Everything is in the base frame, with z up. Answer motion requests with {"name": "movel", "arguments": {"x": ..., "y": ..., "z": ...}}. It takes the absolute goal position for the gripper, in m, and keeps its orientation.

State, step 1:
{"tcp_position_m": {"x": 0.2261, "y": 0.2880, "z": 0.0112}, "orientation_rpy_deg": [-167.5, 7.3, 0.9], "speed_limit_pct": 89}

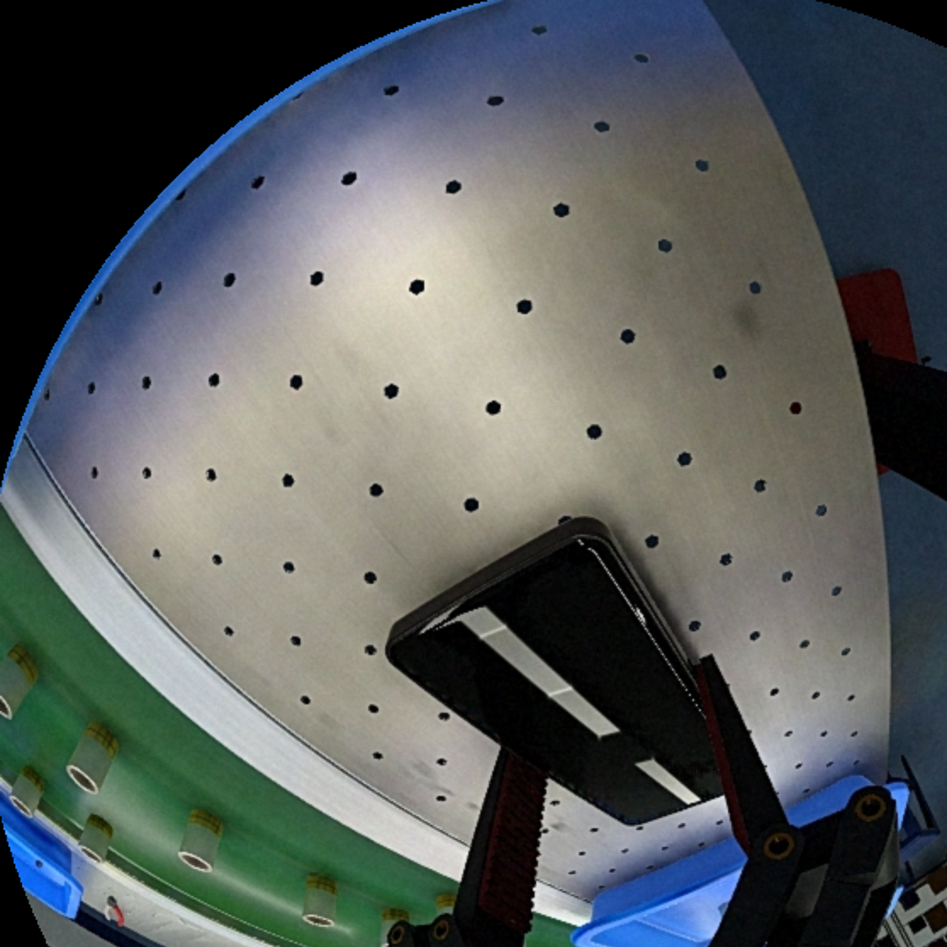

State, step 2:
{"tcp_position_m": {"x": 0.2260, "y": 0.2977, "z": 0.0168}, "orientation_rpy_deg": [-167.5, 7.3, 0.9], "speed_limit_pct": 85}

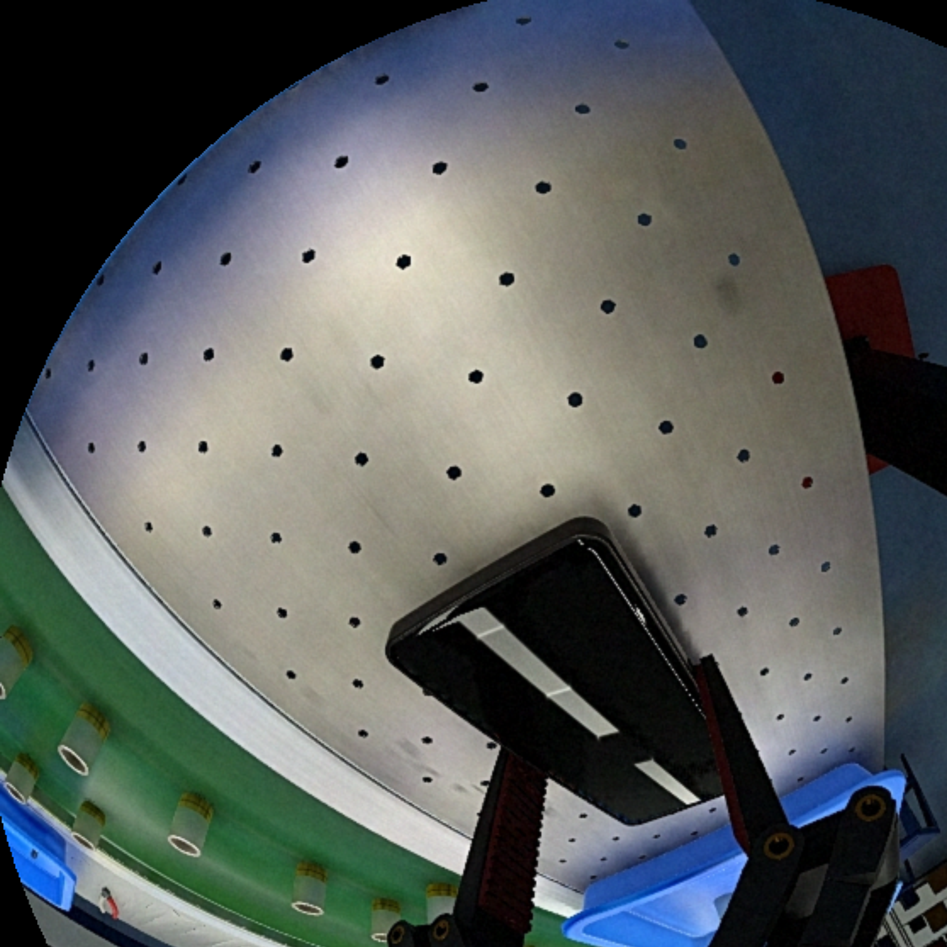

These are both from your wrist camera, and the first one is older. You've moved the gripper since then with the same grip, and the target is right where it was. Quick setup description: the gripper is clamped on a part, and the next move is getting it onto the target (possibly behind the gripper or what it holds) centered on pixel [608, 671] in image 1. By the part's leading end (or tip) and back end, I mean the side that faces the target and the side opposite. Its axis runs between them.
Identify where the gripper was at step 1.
{"x": 0.2261, "y": 0.2880, "z": 0.0112}
